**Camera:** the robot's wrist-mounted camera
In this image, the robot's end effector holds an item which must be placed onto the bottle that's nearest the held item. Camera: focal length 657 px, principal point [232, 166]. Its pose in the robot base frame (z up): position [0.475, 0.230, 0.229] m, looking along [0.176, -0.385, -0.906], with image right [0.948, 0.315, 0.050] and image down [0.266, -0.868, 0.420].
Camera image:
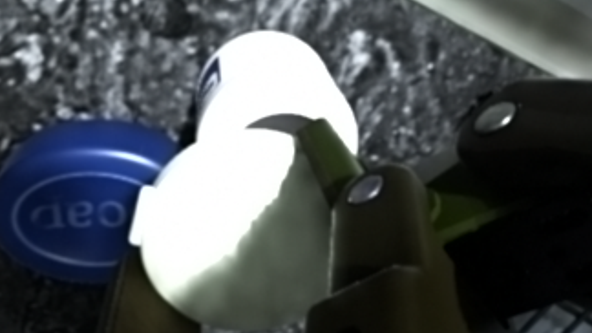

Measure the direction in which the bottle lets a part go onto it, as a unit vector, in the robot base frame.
[0.00, 0.00, -1.00]

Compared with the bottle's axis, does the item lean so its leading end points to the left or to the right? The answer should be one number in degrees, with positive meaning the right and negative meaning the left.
0.0

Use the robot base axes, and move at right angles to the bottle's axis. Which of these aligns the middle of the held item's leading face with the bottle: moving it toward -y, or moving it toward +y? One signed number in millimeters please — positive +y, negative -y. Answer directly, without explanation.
-4.7

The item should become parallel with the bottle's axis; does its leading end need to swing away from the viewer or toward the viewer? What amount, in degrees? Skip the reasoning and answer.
0.2° away

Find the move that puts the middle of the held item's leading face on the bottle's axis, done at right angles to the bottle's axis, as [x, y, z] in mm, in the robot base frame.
[15.5, -4.7, 0.0]

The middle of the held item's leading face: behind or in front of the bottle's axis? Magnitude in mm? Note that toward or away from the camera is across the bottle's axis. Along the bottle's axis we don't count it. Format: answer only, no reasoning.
12.0 mm in front

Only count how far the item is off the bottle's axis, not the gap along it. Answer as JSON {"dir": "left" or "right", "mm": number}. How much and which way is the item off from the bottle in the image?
{"dir": "left", "mm": 10.9}

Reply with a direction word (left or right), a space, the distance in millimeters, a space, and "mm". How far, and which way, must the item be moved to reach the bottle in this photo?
right 10.9 mm

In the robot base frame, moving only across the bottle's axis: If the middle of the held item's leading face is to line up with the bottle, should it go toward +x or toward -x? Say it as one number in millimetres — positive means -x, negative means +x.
-15.5

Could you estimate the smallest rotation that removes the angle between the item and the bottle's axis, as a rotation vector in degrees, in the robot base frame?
[0, 0, 0]

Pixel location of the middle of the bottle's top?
[282, 169]

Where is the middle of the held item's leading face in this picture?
[248, 226]

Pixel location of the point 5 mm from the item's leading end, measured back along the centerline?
[250, 238]

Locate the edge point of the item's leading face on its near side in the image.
[225, 131]

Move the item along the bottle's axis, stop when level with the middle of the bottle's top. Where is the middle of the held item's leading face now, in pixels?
[235, 139]

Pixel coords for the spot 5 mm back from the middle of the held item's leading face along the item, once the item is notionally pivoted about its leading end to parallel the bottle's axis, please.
[250, 238]
